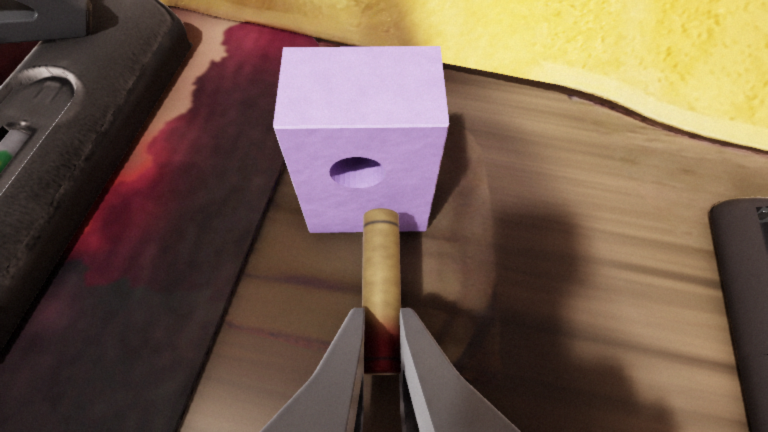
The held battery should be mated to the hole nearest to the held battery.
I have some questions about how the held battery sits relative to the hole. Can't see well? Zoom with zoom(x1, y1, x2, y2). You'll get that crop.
zoom(260, 110, 490, 340)
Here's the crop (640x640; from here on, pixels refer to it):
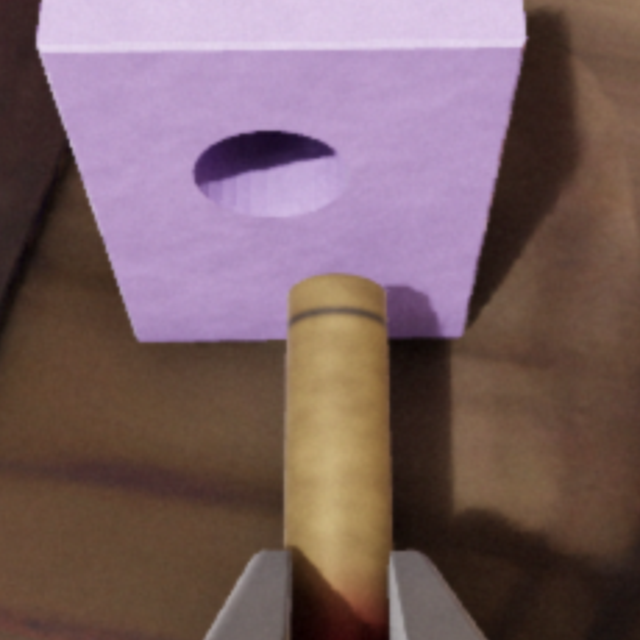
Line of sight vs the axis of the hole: 57°
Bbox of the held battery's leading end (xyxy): [288, 260, 384, 300]
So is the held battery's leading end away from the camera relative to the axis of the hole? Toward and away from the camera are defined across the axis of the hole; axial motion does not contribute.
Yes
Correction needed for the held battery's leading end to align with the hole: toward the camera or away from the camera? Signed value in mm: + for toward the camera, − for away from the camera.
8.2
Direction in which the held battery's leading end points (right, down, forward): [-0.01, -0.91, 0.40]
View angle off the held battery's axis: 66°
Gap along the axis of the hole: 7.6 mm
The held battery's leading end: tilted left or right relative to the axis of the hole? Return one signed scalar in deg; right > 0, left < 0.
0
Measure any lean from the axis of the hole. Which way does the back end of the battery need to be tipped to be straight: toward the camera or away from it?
The back end needs to be tipped toward the camera.
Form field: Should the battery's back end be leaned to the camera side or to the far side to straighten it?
The back end should be leaned 4° to the camera side.
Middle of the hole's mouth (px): x=271, y=176
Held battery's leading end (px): x=336, y=281
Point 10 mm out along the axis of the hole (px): x=270, y=263
